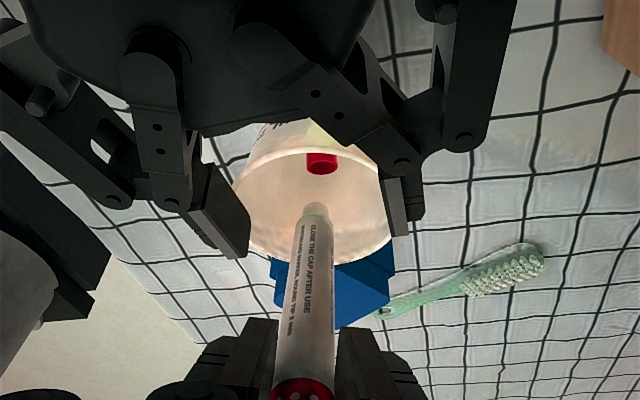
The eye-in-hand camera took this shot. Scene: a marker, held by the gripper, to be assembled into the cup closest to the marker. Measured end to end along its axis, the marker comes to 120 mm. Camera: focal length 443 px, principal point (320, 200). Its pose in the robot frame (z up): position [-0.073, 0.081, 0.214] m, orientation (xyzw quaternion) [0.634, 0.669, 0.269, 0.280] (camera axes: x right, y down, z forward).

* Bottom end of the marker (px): (315, 213)
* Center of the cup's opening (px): (315, 215)
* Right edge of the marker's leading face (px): (329, 214)
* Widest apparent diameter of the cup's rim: 163 px
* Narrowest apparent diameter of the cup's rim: 110 px
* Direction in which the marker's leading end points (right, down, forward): [0.03, -0.43, 0.90]
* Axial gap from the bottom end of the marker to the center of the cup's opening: 3.1 mm
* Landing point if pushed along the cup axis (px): (316, 207)
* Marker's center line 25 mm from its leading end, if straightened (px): (313, 261)
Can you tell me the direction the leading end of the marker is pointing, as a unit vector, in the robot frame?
[0.35, 0.01, -0.94]
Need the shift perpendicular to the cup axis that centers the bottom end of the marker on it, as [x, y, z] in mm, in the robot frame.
[4.7, -0.1, 0.0]
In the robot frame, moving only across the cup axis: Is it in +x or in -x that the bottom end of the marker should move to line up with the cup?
+x
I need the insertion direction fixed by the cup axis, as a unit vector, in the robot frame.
[0.00, 0.00, -1.00]
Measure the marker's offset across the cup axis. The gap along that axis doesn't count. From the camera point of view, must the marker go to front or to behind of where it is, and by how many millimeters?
To behind, 4.7 mm
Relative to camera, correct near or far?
Far
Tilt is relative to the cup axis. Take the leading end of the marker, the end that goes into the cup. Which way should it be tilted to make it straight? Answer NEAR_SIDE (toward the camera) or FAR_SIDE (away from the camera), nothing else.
NEAR_SIDE
